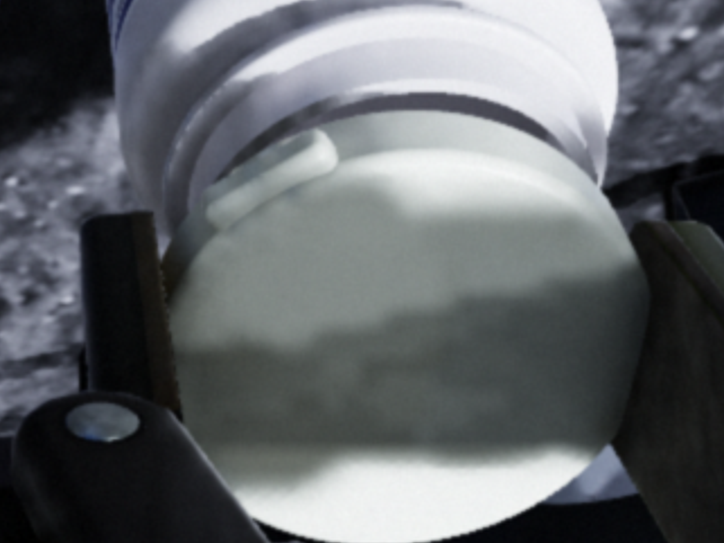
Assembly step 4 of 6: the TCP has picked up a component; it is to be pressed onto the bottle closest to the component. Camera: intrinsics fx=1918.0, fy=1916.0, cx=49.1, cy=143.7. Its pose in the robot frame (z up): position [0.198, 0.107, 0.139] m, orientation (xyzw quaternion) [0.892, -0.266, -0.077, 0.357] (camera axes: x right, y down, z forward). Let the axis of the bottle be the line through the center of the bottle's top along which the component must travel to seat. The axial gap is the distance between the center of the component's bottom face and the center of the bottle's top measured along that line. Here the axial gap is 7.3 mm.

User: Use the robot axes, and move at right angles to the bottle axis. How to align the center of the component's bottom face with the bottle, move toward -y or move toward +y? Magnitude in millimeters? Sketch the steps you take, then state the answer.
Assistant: Move to the right ≈ 2.4 mm, along [0.96, -0.27, 0.00]
Move away from the viewer ≈ -2.3 mm, along [-0.27, -0.96, 0.00]
y: 2.4 × -0.27 + -2.3 × -0.96 = 1.6 mm
=> 1.6 mm +y
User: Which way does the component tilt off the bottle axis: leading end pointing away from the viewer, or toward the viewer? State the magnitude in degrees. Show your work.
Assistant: If it were straight, the component would be seen about 49° from end-on
It's seen about 39° from end-on
Its back end leans 49 - 39 = 10° toward the viewer, so its leading end points away from the viewer
=> 10 degrees away
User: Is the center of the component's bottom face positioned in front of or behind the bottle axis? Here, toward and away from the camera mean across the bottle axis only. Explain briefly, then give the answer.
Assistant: Leading end at (388, 313), bottle at (395, 232)
Gap along the axis ≈ 7.3 mm
Pushed straight on, it lands at (374, 255)
Its miss has a component of 17.1 px away from the viewer
Scale that way ≈ 7.39 px/mm
Offset = 17.1 / 7.39 = 2.3 mm
=> behind
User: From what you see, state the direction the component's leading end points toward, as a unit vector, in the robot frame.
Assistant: [-0.06, -0.17, -0.98]
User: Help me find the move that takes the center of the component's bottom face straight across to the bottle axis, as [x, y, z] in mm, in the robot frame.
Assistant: [2.9, 1.6, 0.0]
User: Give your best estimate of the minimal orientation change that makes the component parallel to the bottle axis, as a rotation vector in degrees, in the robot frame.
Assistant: [10, -3, 0]
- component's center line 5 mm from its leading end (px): (397, 348)
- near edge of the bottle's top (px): (359, 86)
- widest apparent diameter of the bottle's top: 414 px
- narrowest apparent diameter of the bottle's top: 277 px
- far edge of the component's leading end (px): (433, 485)
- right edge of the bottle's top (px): (600, 183)
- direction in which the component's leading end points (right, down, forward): [-0.01, -0.54, 0.84]
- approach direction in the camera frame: [-0.05, -0.68, 0.73]
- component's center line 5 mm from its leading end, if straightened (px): (399, 355)
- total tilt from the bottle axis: 10 degrees
